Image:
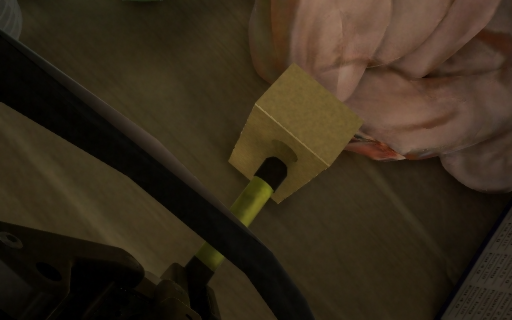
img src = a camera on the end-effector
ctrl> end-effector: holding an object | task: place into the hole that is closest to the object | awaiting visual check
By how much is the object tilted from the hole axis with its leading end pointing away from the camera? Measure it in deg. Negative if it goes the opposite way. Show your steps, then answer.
If it were straight, the object would be seen about 68° from end-on
It's seen about 73° from end-on
Its back end leans 73 - 68 = 5° away from the camera, so its leading end points towards the camera
=> -5
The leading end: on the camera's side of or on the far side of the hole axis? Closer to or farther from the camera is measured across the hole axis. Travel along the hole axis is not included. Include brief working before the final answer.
Leading end at [280, 162], hole at [284, 150]
Gap along the axis ≈ 3.3 mm
Pushed straight in, it lands at [284, 157]
Its miss has a component of 6.1 px away from the camera
Scale that way ≈ 0.83 px/mm
Offset = 6.1 / 0.83 = 7.3 mm
=> Far side
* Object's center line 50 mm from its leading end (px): [213, 242]
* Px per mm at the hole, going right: 2.1
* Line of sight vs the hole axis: 66°
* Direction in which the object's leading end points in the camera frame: [0.63, -0.73, 0.26]
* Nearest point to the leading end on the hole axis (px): [280, 155]
